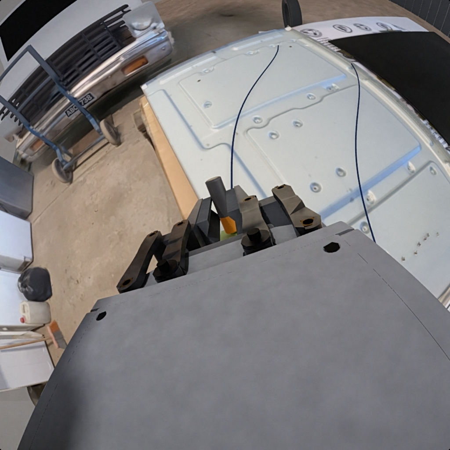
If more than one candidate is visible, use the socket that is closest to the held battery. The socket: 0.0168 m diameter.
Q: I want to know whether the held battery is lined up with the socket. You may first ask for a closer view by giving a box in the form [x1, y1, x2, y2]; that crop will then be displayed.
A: [170, 150, 270, 250]
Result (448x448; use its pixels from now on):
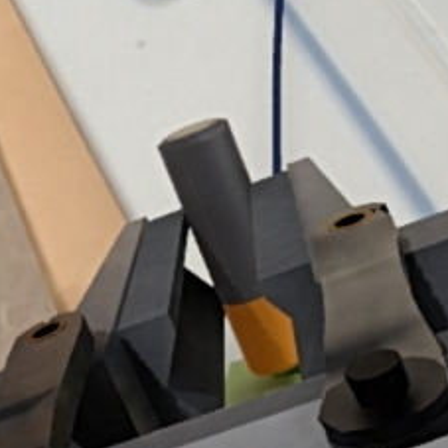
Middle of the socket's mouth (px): (306, 360)
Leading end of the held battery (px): (284, 365)
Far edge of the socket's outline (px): (303, 351)
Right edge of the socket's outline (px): (346, 346)
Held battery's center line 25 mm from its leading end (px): (239, 252)
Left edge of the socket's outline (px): (266, 373)
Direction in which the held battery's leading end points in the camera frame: [0.35, 0.87, 0.36]
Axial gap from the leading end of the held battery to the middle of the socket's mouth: 1 mm
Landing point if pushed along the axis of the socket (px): (286, 370)
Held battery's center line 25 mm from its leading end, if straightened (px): (242, 246)
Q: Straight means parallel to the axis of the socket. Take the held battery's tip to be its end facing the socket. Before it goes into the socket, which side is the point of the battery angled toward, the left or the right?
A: It's angled toward the right.
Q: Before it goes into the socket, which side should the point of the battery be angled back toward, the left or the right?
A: It should be angled back toward the left.
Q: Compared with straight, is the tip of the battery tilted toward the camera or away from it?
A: The tip is tilted 10° away from the camera.
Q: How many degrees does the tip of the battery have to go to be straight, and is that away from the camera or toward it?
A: 10°, toward the camera
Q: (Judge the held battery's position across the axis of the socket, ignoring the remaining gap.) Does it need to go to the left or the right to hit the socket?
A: right
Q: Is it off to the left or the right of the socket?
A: left
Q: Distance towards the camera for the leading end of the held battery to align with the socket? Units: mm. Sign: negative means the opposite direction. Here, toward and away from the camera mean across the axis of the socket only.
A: -2
